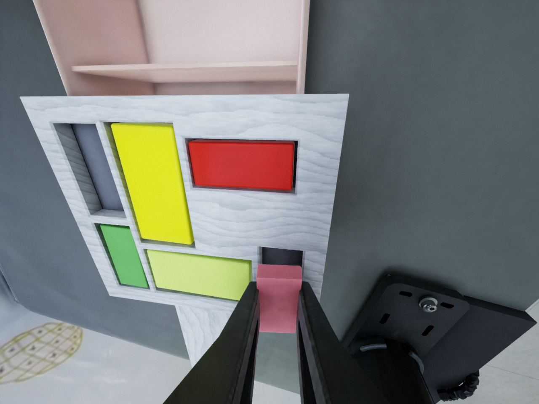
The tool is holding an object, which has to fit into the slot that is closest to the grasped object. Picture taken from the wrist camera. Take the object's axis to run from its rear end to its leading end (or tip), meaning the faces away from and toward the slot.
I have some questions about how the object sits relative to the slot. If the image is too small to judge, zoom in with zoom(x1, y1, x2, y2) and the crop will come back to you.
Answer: zoom(230, 220, 370, 360)
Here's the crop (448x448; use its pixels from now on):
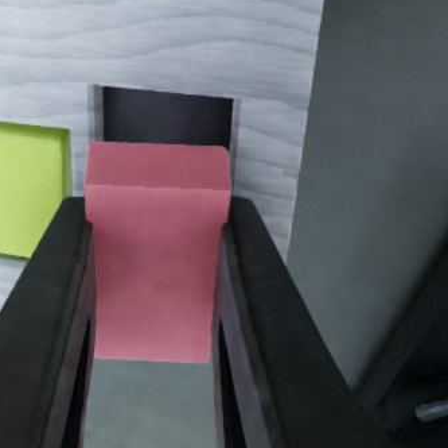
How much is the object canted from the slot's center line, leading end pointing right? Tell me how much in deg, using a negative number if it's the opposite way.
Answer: -7
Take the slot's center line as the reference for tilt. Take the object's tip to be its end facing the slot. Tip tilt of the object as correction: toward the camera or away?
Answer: As correction, the tip should be tilted 6° away from the camera.
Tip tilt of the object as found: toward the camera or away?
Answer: As found, the tip is tilted 6° toward the camera.
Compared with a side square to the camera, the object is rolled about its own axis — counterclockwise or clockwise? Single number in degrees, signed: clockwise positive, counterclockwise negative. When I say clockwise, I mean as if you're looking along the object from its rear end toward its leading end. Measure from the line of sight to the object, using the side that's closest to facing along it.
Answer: 1
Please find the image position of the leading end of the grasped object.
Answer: (154, 238)
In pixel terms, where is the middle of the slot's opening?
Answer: (159, 208)
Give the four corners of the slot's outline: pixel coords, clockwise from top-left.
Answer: (89, 85), (238, 100), (220, 313), (95, 296)
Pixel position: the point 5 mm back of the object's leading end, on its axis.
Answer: (153, 268)
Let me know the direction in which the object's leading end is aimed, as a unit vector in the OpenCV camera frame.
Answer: [0.05, -0.53, 0.85]
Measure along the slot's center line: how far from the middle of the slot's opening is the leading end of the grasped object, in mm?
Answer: 6 mm
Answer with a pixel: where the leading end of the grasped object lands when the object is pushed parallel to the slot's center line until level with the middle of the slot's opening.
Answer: (158, 207)
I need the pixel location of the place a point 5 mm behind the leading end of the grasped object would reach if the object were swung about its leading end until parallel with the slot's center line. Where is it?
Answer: (150, 265)
